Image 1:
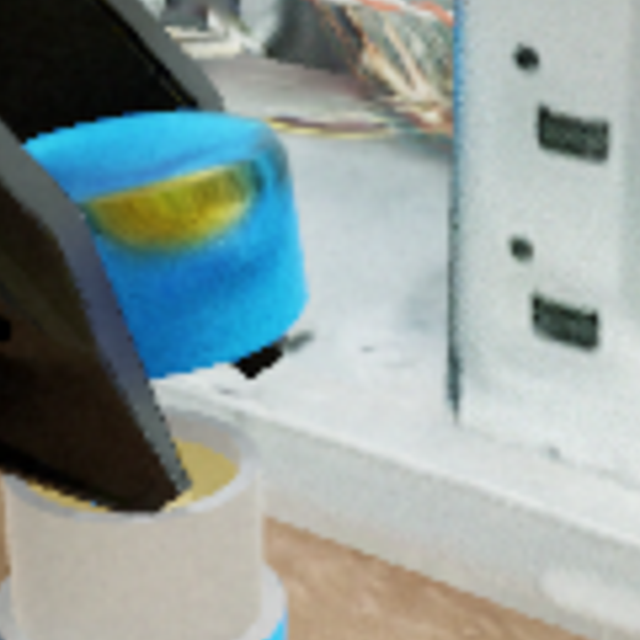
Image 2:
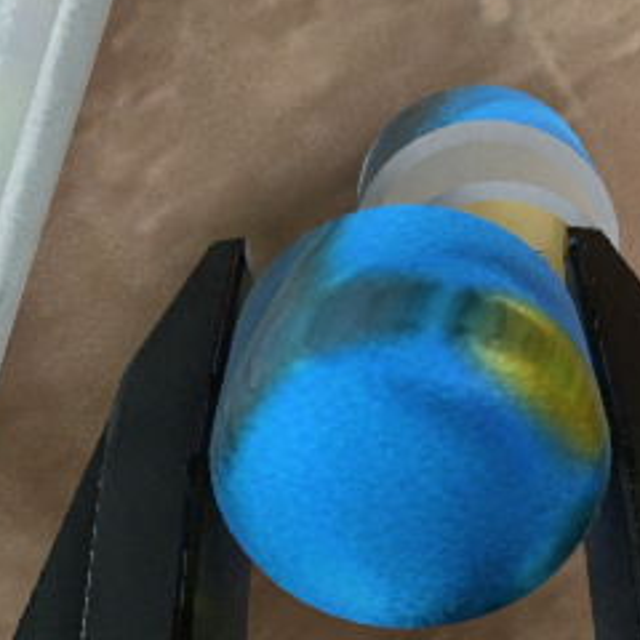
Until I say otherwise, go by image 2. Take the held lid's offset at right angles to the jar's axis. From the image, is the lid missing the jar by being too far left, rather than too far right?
Yes
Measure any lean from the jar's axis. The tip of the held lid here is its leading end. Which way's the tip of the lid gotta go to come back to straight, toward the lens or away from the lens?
Away
